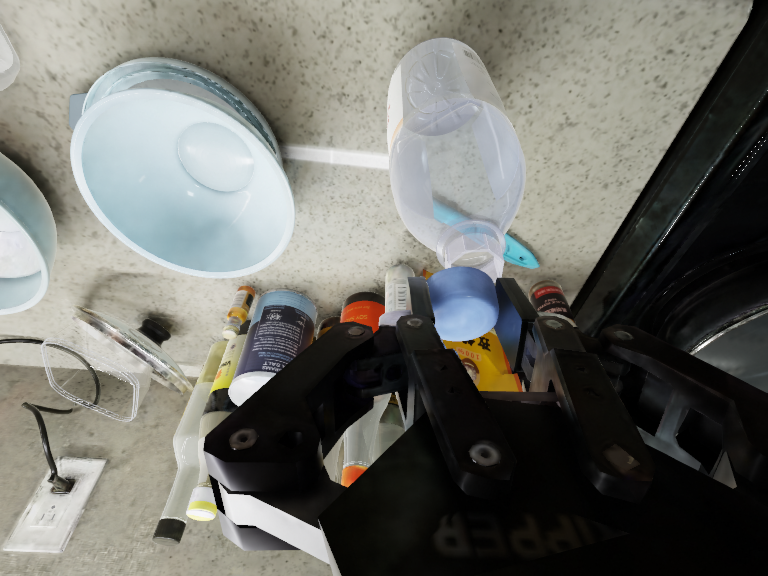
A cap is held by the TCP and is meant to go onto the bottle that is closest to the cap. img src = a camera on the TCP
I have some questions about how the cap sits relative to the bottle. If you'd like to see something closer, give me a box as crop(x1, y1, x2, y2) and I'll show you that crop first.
crop(360, 210, 550, 400)
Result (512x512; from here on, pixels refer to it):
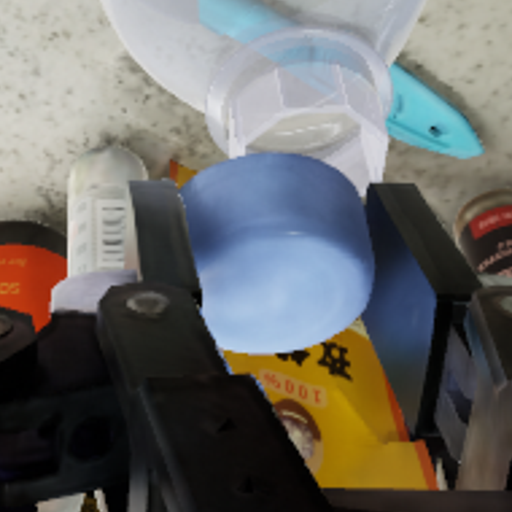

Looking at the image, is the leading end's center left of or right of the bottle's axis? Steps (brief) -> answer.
Leading end at (261, 224), bottle at (309, 164)
Gap along the axis ≈ 13.6 mm
Pushed straight on, it lands at (252, 167)
Its miss has a component of 56.9 px left
Scale that way ≈ 6.05 px/mm
Offset = 56.9 / 6.05 = 9.4 mm
Answer: Left

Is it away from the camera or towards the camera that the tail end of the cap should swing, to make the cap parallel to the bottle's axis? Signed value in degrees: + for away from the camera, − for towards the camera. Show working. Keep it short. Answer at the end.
If it were straight, the cap would be seen about 46° from end-on
It's seen about 47° from end-on
Its tail end leans 47 - 46 = 1° away from the camera, so its leading end points towards the camera
Answer: -1

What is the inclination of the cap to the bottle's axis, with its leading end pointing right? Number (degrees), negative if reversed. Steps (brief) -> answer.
Leading end at (261, 224)
10 mm back along its center line: (268, 271)
If it were straight, that would be at (268, 270)
The difference has a component of 0.2 px right
At about 6.61 px/mm, that's 0.2 / 6.61 = 0.0 mm
Its tail end leans asin(0.0 / 10) = 0° that way
Answer: 0

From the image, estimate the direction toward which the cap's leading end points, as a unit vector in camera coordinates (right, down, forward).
[0.01, -0.72, 0.70]

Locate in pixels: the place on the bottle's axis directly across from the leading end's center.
(321, 221)

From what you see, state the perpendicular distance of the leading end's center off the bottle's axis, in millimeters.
9.6 mm
